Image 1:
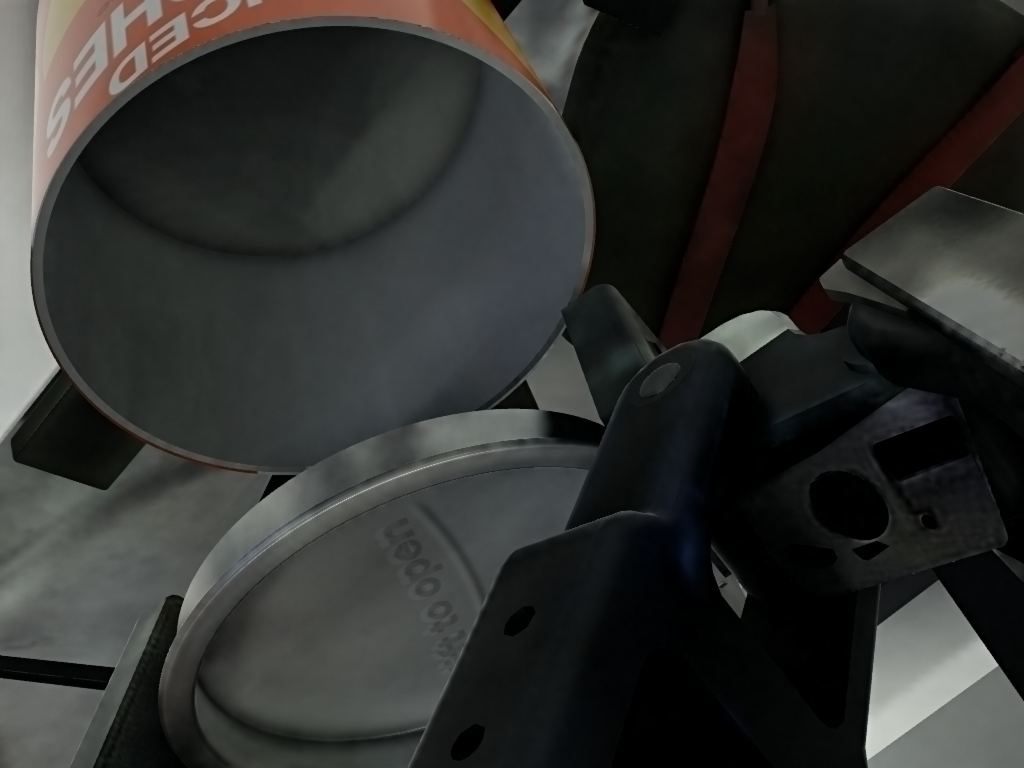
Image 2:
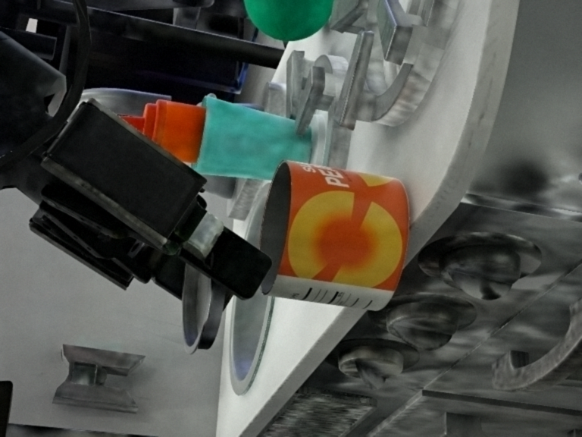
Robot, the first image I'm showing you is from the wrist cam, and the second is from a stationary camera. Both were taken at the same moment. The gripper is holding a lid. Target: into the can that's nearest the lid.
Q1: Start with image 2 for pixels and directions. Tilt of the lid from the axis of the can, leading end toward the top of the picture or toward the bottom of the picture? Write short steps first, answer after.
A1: Leading end at (212, 284)
10 mm back along its center line: (191, 282)
If it were straight, that would be at (191, 281)
The difference has a component of 1.0 px toward the bottom of the picture
At about 2.16 px/mm, that's 1.0 / 2.16 = 0.5 mm
Its back end leans asin(0.5 / 10) = 3° that way, so its leading end points toward the top of the picture
So: up
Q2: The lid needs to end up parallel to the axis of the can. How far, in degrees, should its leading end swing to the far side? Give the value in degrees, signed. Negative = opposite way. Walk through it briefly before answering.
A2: If it were straight, the lid would be seen about 82° from end-on
It's seen about 78° from end-on
Its back end leans 82 - 78 = 4° to the near side, so its leading end points to the far side
So: -4
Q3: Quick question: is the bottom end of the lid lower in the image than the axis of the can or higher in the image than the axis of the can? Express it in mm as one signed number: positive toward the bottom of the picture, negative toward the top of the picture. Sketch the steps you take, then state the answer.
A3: Leading end at (212, 284), can at (274, 227)
Gap along the axis ≈ 24.0 mm
Pushed straight in, it lands at (262, 292)
Its miss has a component of 65.7 px toward the bottom of the picture
Scale that way ≈ 2.14 px/mm
Offset = 65.7 / 2.14 = 30.7 mm
So: 30.7
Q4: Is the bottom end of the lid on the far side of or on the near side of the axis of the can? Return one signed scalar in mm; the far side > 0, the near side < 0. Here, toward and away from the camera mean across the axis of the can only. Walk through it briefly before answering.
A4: Image 2: leading end at (212, 284), can at (274, 227)
Image 1: leading end at (435, 593), can at (331, 278)
Let g be the gap along the axis, d the offset away from image 2's camera, and s the offset downward in image 2
s ≈ 30.7 mm
In image 2 it looks 24.5 mm out along the axis: 0.98 g + 0.19 d - 0.01 s = 24.5
In image 1 it looks 2.1 mm across the axis (right is positive): -0.97 d + 0.26 s = 2.1
Solving: g = 24.1 mm, d = 6.1 mm
So: 6.1
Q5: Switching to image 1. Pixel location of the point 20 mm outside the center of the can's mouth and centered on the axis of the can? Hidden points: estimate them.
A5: (363, 394)
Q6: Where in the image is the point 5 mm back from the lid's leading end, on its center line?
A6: (447, 626)
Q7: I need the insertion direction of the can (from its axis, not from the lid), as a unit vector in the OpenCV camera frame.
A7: [-0.27, -0.66, 0.70]
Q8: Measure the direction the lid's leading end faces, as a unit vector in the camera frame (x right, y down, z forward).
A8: [-0.34, -0.66, 0.67]
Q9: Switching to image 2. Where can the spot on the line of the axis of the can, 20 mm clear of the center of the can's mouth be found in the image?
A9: (233, 220)
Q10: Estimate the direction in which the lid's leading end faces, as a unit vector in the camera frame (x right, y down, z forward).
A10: [0.96, 0.11, 0.27]
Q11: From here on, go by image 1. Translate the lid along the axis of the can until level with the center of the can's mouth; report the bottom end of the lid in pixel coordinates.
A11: (394, 452)
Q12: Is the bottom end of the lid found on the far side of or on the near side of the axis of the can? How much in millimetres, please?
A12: far side, 31.3 mm
